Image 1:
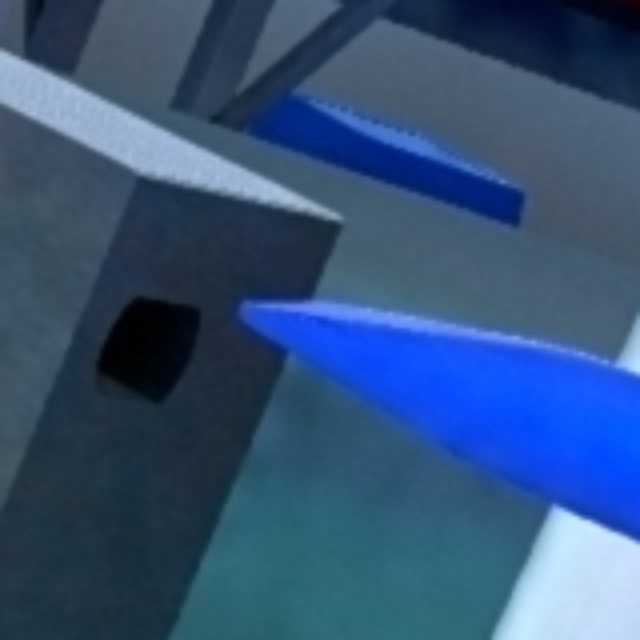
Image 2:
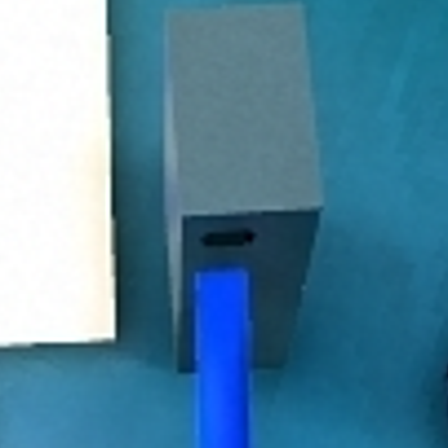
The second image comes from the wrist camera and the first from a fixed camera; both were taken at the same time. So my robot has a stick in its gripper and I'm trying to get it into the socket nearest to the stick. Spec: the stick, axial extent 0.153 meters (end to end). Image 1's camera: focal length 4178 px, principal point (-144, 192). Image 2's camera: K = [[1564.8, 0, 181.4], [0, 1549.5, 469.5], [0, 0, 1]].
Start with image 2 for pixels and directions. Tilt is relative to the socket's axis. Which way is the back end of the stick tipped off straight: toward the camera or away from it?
The back end is tipped toward the camera.

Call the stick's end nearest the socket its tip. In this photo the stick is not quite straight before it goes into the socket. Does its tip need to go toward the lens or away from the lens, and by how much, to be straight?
Toward the lens, 5°

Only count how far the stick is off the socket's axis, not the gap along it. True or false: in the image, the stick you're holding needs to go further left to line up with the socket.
False

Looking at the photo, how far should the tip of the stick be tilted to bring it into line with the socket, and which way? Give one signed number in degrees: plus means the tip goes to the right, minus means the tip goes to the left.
-3°

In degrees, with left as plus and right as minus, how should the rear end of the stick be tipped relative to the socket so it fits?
-3°

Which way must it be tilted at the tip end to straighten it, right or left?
left

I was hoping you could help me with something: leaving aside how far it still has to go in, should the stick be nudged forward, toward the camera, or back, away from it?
back
